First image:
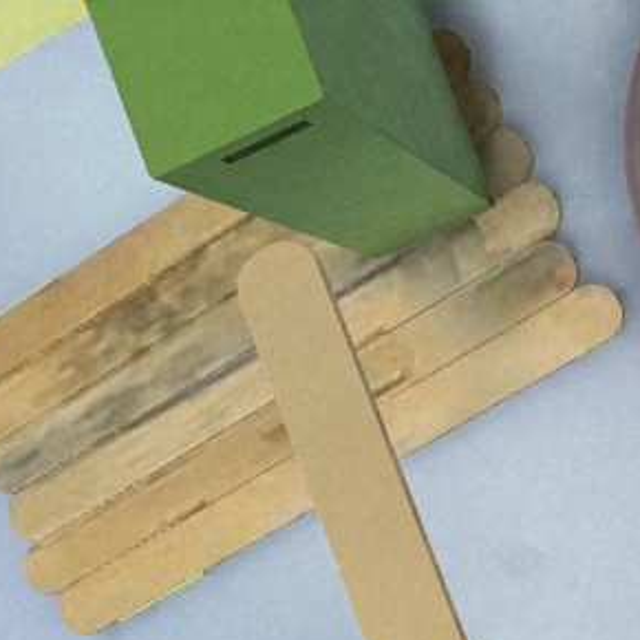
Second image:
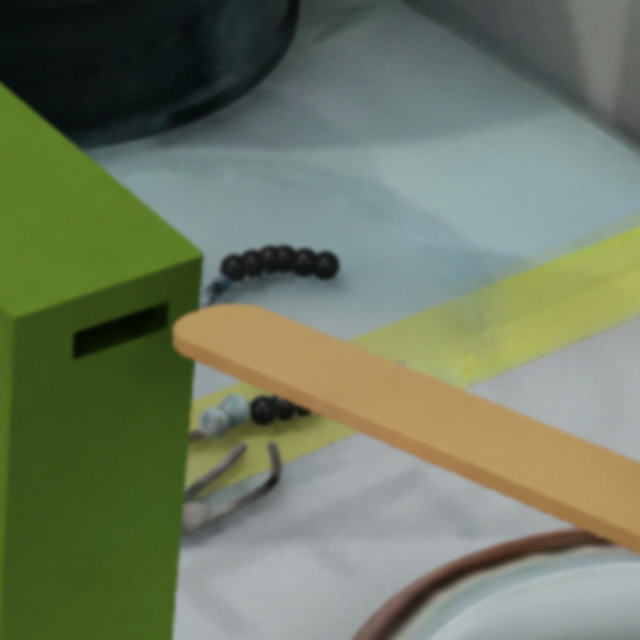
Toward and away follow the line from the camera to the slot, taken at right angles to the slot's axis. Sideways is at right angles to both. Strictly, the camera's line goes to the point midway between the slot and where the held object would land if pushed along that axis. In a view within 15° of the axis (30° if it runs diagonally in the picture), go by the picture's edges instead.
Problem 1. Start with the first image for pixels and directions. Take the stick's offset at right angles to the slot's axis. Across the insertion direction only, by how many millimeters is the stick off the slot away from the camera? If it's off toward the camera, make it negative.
-9 mm
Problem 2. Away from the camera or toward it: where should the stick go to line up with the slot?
Away from it
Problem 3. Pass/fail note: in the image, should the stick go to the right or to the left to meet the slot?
To the right
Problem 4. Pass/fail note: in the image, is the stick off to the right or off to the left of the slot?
Off to the left
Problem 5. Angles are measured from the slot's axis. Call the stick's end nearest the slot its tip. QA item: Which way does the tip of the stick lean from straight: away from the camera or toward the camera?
The tip leans 13.8° away from the camera.
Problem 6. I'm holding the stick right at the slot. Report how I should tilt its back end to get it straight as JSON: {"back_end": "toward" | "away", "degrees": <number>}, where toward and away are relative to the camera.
{"back_end": "away", "degrees": 13.8}
